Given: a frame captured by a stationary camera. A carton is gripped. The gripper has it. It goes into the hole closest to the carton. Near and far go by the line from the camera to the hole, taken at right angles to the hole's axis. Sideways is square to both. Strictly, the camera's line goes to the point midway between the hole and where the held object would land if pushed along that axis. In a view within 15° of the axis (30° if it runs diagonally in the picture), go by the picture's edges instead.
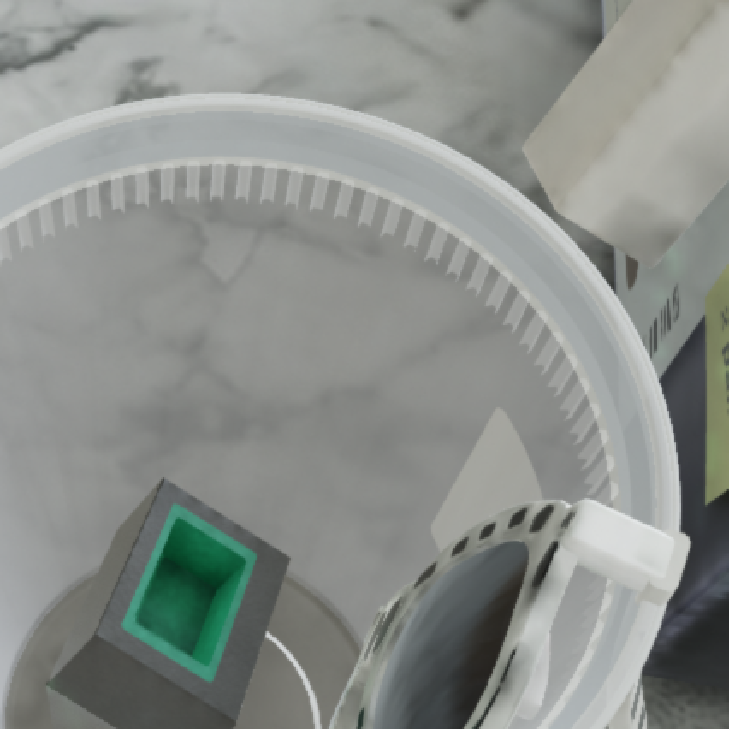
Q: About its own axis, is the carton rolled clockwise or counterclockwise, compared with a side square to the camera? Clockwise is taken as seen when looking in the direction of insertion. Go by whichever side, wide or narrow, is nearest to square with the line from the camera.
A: counterclockwise
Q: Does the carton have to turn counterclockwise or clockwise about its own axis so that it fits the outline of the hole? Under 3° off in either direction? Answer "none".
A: clockwise
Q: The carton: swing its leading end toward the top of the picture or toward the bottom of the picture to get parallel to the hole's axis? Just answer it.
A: up
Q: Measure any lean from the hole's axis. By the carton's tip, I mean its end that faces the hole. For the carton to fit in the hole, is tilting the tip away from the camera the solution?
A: Yes
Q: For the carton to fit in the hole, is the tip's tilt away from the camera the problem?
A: No
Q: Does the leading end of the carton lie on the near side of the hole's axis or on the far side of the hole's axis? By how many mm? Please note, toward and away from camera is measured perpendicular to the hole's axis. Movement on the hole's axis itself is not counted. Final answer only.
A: far side, 0.5 mm
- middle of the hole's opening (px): [192, 589]
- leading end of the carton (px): [582, 206]
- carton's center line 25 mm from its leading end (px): [709, 48]
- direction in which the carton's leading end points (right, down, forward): [-0.49, 0.76, 0.43]
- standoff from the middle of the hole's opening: 110.5 mm
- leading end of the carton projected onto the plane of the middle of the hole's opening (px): [193, 588]
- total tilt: 20°
